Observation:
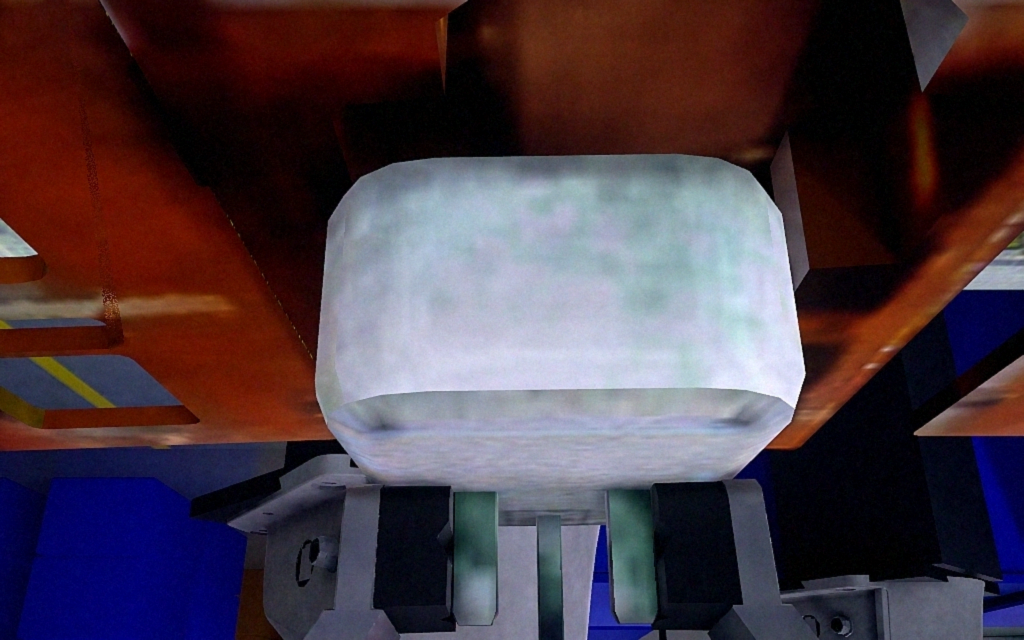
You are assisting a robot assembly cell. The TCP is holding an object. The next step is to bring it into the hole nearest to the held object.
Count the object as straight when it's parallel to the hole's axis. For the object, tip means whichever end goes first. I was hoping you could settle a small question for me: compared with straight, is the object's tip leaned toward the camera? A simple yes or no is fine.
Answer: Yes
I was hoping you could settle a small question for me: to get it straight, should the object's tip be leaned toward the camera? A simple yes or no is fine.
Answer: No
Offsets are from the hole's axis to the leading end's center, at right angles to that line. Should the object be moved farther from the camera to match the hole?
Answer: No
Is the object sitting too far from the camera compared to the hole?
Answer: Yes
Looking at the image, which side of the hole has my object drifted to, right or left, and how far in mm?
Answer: Left, 17.4 mm
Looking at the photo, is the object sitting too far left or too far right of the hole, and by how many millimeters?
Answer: Too far left, 17.4 mm
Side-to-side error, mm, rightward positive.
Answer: -17.4 mm
